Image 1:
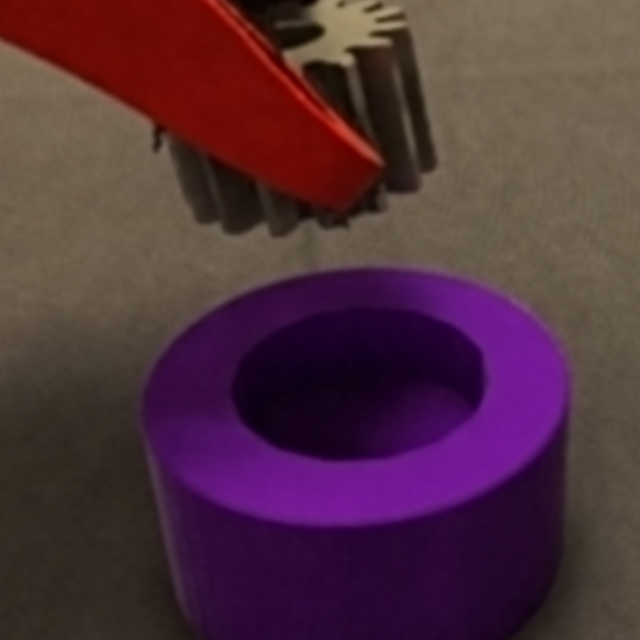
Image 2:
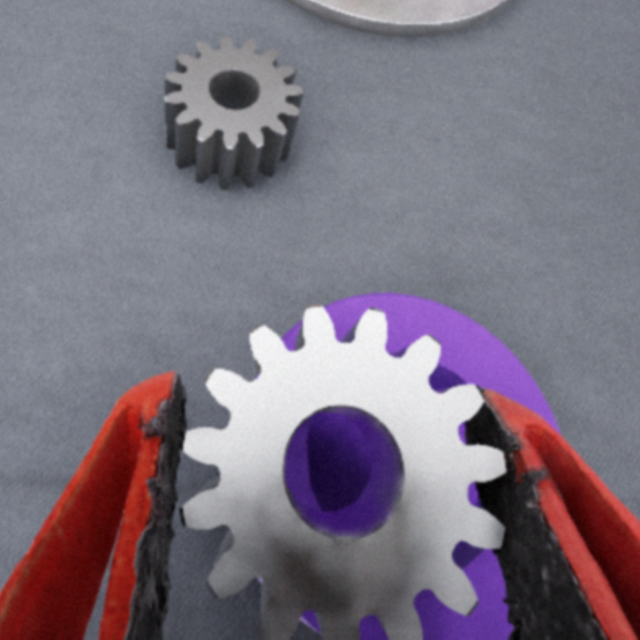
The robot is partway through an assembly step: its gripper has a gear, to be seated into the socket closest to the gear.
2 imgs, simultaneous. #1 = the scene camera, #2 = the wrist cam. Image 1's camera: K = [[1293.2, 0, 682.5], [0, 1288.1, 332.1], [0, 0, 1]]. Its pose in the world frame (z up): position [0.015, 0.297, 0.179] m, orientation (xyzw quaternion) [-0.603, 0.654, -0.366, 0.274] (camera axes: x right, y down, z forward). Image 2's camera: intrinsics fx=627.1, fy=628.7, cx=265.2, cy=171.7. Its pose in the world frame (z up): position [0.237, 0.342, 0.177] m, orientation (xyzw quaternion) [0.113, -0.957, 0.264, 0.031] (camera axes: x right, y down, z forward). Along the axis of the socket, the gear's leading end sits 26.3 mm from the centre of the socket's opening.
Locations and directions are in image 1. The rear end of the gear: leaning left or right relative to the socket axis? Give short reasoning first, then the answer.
Leading end at x=314, y=180
10 mm back along its center line: x=300, y=127
If it were straight, that would be at x=310, y=128
The difference has a component of 9.2 px left
At about 6.18 px/mm, that's 9.2 / 6.18 = 1.5 mm
Its rear end leans asin(1.5 / 10) = 9° that way, so its leading end points right
So: left
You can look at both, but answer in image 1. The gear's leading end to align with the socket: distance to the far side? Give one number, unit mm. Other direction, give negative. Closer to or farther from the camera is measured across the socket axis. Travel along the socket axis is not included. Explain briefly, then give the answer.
Image 1: leading end at x=314, y=180, socket at x=362, y=378
Image 2: leading end at x=325, y=460, socket at x=408, y=456
Let g be the gap along the axis, d the offset away from image 1's camera, and s the offset to the right in image 1
s ≈ -5.1 mm
In image 1 it looks 34.7 mm out along the axis: 0.79 g + 0.61 d + 0.01 s = 34.7
In image 2 it looks -13.0 mm out along the axis: 0.33 g - 0.88 d + 0.34 s = -13.0
Solving: g = 26.4 mm, d = 22.7 mm
So: -22.7
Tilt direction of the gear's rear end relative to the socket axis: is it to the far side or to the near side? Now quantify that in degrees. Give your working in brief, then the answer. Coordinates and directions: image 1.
Leading end at x=314, y=180
10 mm back along its center line: x=300, y=127
If it were straight, that would be at x=310, y=128
The difference has a component of 3.0 px to the far side
At about 2.72 px/mm, that's 3.0 / 2.72 = 1.1 mm
Its rear end leans asin(1.1 / 10) = 6° that way, so its leading end points to the near side
So: far side, 6°
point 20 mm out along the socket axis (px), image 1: x=354, y=281
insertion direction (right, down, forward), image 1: [-0.08, 0.81, 0.58]
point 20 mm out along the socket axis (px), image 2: x=443, y=444
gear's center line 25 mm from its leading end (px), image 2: x=342, y=469
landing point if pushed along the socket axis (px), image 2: x=299, y=473
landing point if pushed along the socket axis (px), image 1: x=326, y=305
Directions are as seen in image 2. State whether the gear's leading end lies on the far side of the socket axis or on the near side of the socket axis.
near side
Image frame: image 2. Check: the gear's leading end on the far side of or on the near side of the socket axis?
near side
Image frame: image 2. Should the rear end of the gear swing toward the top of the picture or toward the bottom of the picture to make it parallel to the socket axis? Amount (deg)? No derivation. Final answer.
up, 5°
